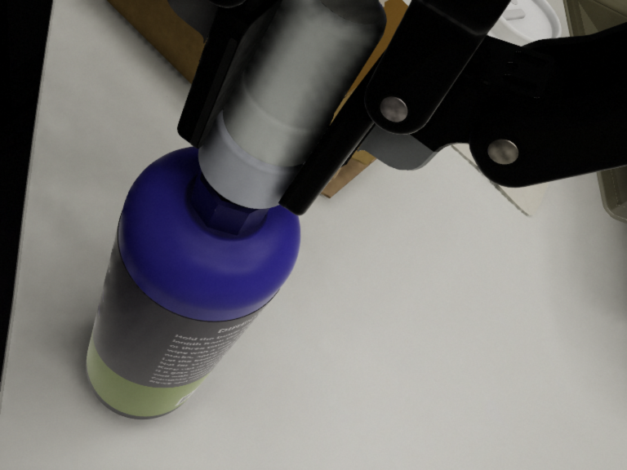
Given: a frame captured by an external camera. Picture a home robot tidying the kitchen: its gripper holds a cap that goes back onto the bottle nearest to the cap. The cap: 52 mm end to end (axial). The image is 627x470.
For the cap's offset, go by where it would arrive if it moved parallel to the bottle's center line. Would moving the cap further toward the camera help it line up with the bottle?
Yes
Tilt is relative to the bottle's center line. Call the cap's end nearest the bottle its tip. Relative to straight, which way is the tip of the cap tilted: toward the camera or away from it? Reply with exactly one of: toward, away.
toward
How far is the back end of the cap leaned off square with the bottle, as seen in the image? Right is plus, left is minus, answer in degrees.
2°
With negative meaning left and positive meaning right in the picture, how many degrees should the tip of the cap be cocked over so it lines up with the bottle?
2°
